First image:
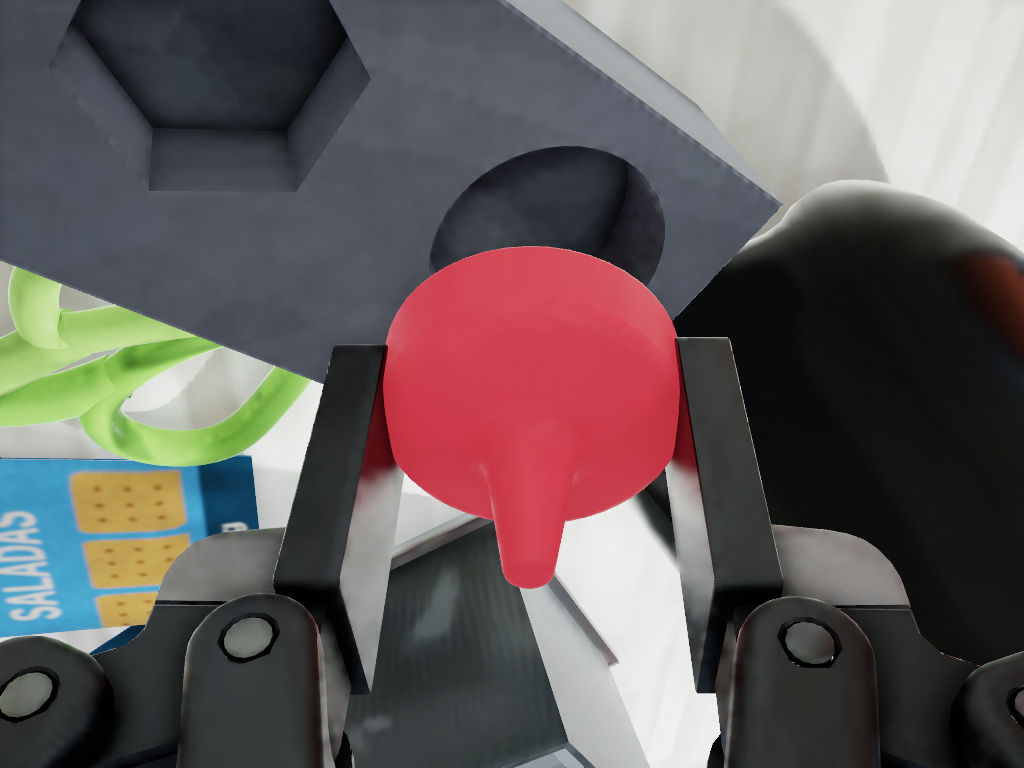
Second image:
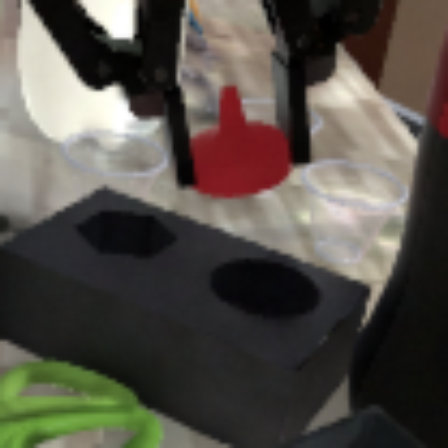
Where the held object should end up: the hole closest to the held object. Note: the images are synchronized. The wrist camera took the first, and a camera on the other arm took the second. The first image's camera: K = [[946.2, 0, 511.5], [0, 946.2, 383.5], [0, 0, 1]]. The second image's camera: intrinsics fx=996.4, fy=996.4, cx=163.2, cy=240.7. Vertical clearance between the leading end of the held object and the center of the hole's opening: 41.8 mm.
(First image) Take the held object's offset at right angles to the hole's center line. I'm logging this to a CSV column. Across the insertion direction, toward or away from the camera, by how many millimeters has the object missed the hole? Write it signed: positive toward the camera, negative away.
16.9
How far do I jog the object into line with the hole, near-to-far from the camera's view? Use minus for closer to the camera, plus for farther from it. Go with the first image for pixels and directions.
+16.9 mm
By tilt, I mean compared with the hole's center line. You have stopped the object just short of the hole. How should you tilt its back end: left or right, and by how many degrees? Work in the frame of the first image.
Right, 15°
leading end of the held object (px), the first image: [531, 367]
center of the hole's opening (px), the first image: [549, 257]
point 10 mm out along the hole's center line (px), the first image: [565, 290]
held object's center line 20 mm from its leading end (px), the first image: [530, 478]
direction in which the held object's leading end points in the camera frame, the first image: [0.03, -0.68, 0.73]
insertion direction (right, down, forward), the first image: [-0.24, -0.65, 0.72]
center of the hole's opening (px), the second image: [265, 287]
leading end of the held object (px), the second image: [238, 172]
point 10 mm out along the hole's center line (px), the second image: [269, 264]
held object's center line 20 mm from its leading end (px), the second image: [232, 123]
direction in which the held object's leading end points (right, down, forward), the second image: [0.15, 0.85, 0.50]
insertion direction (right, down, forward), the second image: [-0.12, 0.88, 0.47]
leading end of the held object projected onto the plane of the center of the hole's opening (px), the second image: [222, 269]
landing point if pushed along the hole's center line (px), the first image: [467, 206]
